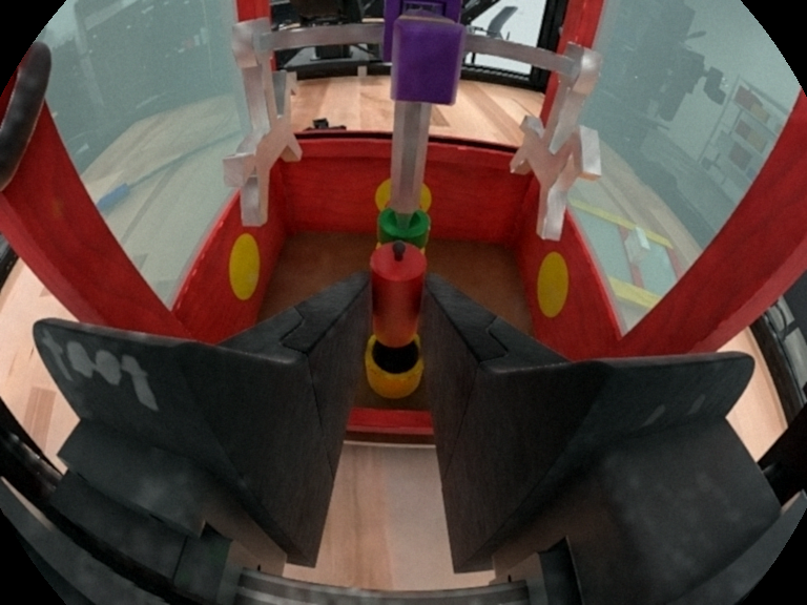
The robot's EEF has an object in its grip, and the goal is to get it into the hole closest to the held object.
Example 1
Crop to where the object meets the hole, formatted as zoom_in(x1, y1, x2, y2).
zoom_in(320, 240, 550, 470)
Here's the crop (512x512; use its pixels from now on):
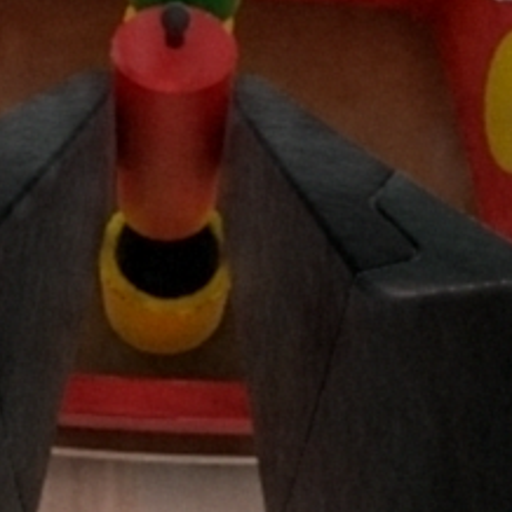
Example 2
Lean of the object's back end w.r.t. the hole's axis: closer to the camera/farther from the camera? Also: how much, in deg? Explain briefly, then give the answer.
Lower end at (166, 201)
30 mm back along its center line: (173, 54)
If it were straight, that would be at (175, 65)
The difference has a component of 10.2 px farther from the camera
At about 6.53 px/mm, that's 10.2 / 6.53 = 1.6 mm
Its back end leans asin(1.6 / 30) = 3° that way, so its lower end points closer to the camera
=> 3° farther
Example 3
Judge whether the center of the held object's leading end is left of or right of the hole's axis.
left
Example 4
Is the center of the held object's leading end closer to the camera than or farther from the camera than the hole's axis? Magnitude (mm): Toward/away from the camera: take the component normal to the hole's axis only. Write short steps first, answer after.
Lower end at (166, 201), hole at (167, 251)
Gap along the axis ≈ 3.2 mm
Pushed straight in, it lands at (165, 211)
Its miss has a component of 38.7 px farther from the camera
Scale that way ≈ 5.91 px/mm
Offset = 38.7 / 5.91 = 6.5 mm
=> 6.5 mm farther
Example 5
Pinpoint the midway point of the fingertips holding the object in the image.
(170, 113)
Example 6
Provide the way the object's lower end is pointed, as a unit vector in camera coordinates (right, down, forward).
[-0.05, 0.62, 0.78]
